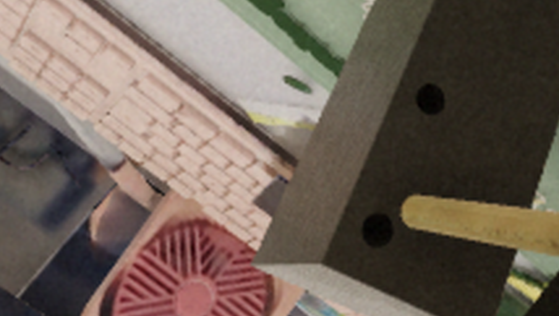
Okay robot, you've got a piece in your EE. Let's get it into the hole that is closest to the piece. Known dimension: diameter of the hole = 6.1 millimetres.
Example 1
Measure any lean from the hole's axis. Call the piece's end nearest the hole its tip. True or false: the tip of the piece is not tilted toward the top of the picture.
False

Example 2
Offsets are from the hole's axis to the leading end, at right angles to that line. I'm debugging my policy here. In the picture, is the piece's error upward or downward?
Upward

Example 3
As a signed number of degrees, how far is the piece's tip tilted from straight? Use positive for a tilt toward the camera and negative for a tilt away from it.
-2°

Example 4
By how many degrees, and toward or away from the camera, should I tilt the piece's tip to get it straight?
2 degrees, toward the camera.

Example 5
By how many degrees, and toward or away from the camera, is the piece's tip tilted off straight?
2 degrees, away from the camera.
